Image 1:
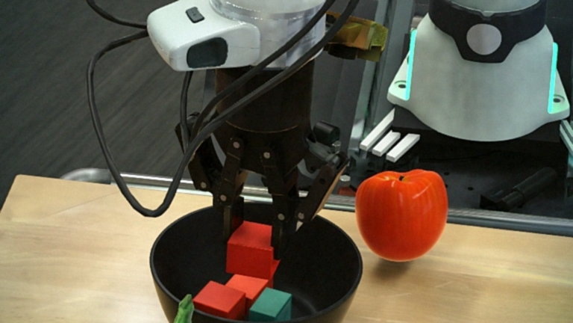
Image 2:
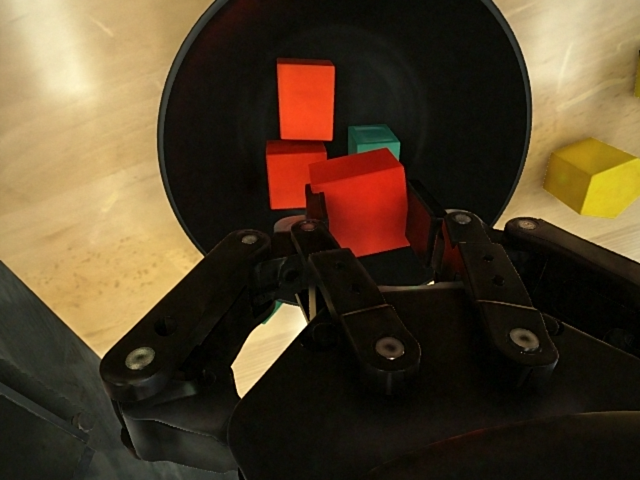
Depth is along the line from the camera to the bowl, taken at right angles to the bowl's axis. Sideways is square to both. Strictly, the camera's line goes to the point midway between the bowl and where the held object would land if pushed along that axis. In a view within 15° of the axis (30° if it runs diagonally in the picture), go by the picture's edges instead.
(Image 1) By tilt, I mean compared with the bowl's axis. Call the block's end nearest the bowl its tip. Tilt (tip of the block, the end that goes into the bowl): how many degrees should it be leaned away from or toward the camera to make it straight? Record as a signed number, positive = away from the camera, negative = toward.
4°
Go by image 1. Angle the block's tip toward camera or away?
away
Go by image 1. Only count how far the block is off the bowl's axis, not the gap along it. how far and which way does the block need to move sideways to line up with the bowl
2 mm right
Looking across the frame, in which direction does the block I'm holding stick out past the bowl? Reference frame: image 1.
To the left.
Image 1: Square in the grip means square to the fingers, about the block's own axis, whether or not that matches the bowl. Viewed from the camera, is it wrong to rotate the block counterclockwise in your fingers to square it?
Yes
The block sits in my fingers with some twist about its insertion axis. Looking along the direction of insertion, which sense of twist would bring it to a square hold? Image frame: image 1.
Clockwise
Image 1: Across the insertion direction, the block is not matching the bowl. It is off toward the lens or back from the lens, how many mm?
Toward the lens, 9 mm.
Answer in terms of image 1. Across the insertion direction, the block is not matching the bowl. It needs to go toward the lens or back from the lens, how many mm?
Back from the lens, 9 mm.
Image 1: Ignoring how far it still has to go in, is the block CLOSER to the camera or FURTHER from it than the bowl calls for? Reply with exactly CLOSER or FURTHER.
CLOSER
